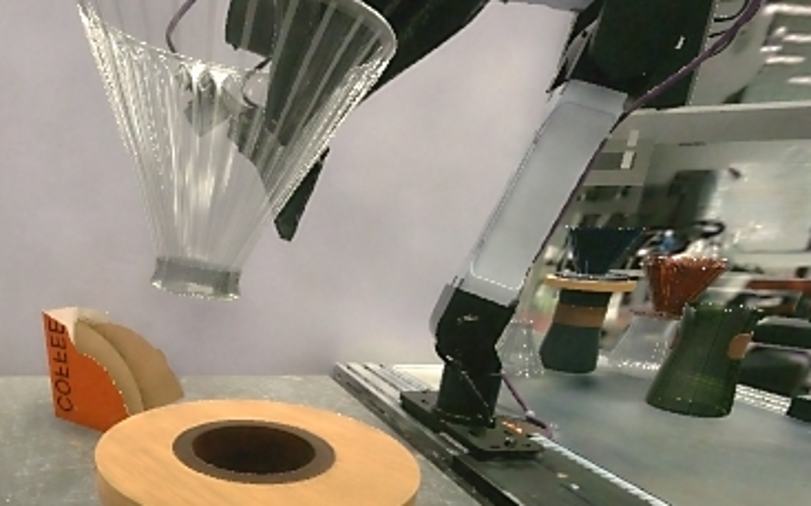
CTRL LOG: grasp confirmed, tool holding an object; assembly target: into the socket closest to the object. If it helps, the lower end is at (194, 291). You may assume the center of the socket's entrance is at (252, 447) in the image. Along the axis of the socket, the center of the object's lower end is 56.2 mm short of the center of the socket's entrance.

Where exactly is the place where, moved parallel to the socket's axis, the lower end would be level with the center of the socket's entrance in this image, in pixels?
(191, 434)

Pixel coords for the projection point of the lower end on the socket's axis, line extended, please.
(262, 296)

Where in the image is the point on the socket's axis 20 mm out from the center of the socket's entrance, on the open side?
(256, 397)

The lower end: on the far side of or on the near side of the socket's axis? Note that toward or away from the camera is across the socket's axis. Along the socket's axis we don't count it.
Far side

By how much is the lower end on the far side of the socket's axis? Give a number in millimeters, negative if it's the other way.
9.9

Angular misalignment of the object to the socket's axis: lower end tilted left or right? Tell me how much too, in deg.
8° left

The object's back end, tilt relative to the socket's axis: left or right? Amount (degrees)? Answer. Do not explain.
8° right

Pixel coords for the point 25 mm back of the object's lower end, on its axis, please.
(206, 218)

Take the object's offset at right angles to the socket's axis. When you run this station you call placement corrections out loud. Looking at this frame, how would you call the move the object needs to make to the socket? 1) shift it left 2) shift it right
2

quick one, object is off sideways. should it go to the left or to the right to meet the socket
to the right
